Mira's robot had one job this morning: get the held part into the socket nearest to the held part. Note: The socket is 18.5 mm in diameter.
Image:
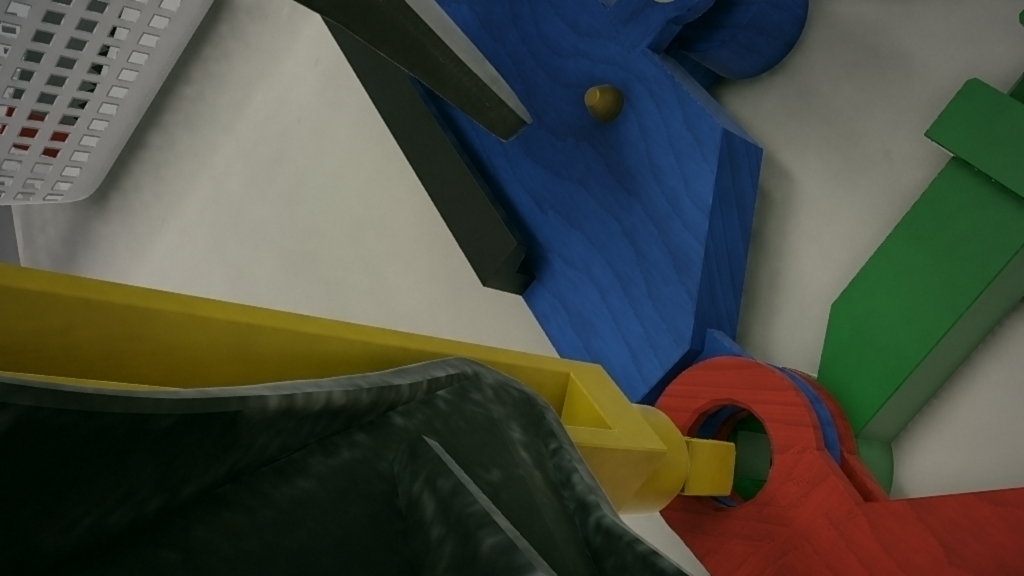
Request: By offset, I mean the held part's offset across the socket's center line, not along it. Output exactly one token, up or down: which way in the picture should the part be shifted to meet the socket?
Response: up

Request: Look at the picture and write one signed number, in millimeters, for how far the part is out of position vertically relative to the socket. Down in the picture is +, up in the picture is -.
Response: +2 mm

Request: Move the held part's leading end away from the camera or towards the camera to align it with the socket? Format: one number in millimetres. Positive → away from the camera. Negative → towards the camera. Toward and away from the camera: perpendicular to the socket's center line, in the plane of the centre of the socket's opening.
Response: -2

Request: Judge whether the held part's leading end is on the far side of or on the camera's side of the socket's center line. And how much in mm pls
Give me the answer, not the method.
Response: 2 mm to the far side

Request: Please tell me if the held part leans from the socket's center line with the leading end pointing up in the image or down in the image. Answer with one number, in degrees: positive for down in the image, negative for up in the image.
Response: -1

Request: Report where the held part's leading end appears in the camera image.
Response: [704, 464]

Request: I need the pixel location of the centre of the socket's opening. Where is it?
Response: [723, 454]

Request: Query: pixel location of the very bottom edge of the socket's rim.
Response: [720, 509]

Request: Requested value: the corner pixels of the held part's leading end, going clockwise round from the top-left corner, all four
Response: [675, 438], [740, 447], [735, 491], [671, 479]

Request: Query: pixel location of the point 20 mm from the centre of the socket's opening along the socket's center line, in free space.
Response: [657, 448]

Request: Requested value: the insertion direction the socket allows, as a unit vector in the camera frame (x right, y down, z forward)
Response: [0.70, 0.18, 0.70]

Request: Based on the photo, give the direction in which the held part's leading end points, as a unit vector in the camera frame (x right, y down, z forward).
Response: [0.70, 0.16, 0.70]

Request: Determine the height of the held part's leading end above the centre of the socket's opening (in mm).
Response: 3

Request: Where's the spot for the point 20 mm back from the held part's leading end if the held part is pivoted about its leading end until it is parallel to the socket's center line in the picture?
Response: [637, 458]

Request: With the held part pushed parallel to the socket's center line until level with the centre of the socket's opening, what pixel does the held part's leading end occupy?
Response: [714, 464]

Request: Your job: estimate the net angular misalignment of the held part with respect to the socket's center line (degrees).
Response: 1
